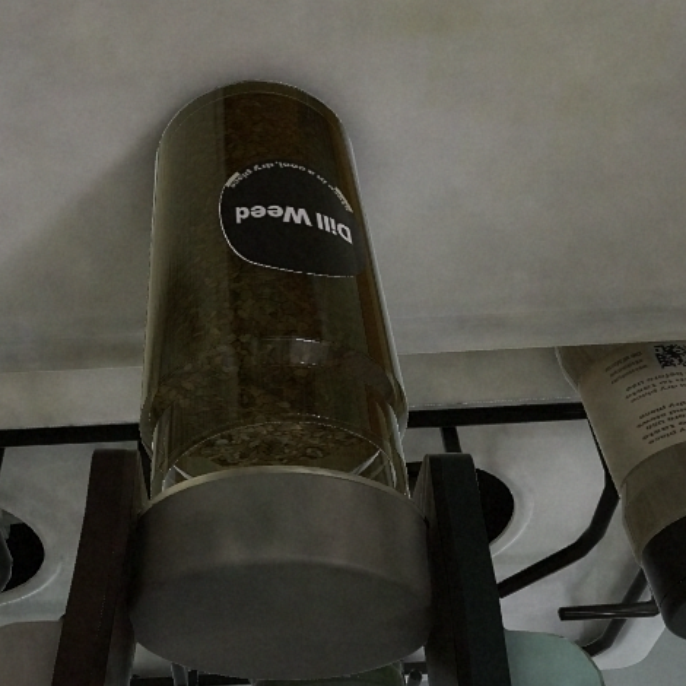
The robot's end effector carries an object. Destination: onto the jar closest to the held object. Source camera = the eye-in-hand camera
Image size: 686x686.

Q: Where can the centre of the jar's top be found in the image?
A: [279, 495]

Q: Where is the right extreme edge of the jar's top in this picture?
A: [408, 486]

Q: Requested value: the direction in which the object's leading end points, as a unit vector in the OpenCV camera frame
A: [0.01, -0.75, 0.66]

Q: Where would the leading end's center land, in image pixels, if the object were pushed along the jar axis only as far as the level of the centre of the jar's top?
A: [278, 510]

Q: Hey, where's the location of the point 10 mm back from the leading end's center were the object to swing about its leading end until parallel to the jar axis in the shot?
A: [285, 602]

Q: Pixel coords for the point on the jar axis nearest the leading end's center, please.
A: [281, 525]

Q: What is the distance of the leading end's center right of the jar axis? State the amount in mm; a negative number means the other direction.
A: -0.3

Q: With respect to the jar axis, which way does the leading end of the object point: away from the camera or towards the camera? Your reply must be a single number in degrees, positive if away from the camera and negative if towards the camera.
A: -5

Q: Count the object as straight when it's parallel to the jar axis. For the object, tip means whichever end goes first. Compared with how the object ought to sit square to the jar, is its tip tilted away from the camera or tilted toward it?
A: Toward it

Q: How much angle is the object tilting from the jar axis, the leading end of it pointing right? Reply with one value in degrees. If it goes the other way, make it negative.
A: 4

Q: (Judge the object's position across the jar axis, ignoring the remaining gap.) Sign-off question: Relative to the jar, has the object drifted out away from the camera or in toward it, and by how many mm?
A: Out away from the camera, 4.2 mm

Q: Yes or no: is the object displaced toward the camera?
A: No

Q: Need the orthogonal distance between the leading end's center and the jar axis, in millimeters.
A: 4.2
